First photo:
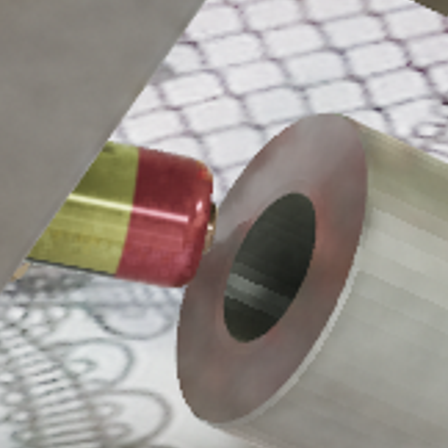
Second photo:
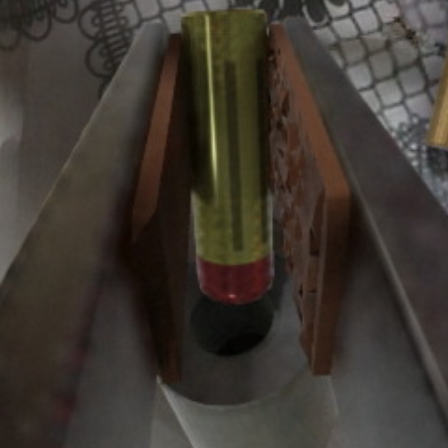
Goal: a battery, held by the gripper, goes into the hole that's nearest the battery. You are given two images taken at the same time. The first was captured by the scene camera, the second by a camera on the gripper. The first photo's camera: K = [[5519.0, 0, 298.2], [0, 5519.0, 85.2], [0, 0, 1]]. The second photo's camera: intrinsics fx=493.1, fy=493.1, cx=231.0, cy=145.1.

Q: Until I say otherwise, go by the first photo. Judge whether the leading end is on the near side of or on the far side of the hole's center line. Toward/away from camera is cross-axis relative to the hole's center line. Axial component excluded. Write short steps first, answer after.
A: The first photo: leading end at (212, 228), hole at (269, 267)
The second photo: leading end at (236, 292), hole at (231, 316)
Let g be the gap along the axis, d the offset away from the first photo's camera, and s the offset downward in the first photo
s ≈ -1.2 mm
In the first photo it looks 6.9 mm out along the axis: 0.89 g + 0.45 d = 6.9
In the second photo it looks 2.2 mm across the axis (right is positive): 0.95 d - 0.32 s = 2.2
Solving: g = 6.8 mm, d = 1.9 mm
Answer: Far side
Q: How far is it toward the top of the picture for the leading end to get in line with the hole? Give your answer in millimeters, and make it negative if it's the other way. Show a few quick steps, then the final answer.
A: Leading end at (212, 228), hole at (269, 267)
Gap along the axis ≈ 6.7 mm
Pushed straight in, it lands at (266, 253)
Its miss has a component of 11.7 px toward the top of the picture
Scale that way ≈ 9.79 px/mm
Offset = 11.7 / 9.79 = 1.2 mm
Answer: -1.2
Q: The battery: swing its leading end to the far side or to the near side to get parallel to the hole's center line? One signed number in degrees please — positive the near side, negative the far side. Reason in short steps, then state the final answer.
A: If it were straight, the battery would be seen about 64° from end-on
It's seen about 83° from end-on
Its back end leans 83 - 64 = 19° to the far side, so its leading end points to the near side
Answer: -19
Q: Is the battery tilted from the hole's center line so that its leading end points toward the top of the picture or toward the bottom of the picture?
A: Up
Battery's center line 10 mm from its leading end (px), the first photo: (116, 210)
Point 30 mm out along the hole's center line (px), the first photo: (23, 157)
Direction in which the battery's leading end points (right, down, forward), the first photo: [0.97, 0.19, 0.12]
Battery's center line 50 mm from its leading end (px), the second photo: (223, 11)
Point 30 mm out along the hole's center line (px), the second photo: (194, 202)
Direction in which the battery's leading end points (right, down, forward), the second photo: [0.04, 0.97, 0.25]
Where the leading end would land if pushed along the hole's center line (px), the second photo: (242, 314)
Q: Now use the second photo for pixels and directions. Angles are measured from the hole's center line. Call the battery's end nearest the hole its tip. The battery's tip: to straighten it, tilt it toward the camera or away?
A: Away, by 19°.
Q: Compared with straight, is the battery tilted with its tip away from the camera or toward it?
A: It's tilted with its tip toward the camera.
